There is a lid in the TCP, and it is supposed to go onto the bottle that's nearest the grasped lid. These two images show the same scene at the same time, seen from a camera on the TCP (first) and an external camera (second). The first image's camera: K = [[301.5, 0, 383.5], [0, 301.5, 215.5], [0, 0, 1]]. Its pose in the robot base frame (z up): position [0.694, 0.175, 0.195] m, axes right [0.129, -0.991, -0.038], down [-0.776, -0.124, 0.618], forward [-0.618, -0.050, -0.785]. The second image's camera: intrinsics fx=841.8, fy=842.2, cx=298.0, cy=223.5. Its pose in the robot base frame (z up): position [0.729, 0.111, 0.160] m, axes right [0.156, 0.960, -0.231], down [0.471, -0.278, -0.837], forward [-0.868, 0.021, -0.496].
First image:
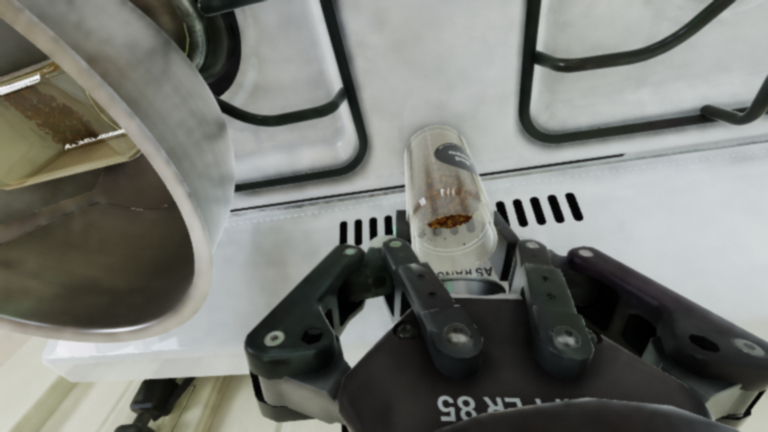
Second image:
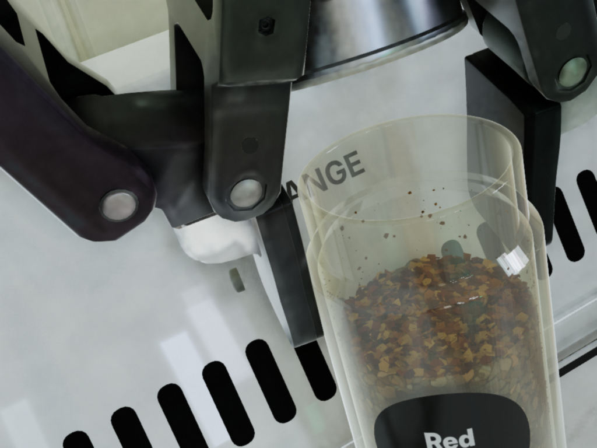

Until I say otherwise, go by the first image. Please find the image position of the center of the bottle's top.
(454, 244)
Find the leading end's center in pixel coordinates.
(454, 296)
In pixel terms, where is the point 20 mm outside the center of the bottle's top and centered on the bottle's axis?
(461, 278)
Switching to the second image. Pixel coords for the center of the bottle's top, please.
(406, 163)
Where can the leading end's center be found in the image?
(346, 59)
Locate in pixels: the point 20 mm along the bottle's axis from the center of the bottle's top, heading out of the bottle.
(385, 54)
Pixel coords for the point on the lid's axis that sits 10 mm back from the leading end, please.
(330, 6)
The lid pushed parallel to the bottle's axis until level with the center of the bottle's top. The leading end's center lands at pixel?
(360, 126)
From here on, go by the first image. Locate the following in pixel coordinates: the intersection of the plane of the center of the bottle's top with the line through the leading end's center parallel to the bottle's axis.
(450, 274)
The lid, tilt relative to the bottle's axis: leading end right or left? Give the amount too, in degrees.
Right, 3°
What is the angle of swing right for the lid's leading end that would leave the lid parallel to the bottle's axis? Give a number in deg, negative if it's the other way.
-3
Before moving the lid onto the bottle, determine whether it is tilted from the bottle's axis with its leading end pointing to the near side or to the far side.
Near side
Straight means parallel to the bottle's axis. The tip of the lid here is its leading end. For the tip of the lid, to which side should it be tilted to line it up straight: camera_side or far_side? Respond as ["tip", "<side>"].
["tip", "far_side"]
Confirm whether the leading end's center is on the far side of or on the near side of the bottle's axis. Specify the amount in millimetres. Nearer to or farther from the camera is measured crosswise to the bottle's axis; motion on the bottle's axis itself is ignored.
Far side, 19.8 mm
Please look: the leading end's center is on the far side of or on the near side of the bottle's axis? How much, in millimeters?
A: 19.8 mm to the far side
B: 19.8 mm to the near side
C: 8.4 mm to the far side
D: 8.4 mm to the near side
A
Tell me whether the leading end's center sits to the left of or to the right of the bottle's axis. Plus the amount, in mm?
Left, 4.4 mm
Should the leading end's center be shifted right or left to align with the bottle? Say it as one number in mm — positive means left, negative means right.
-4.4
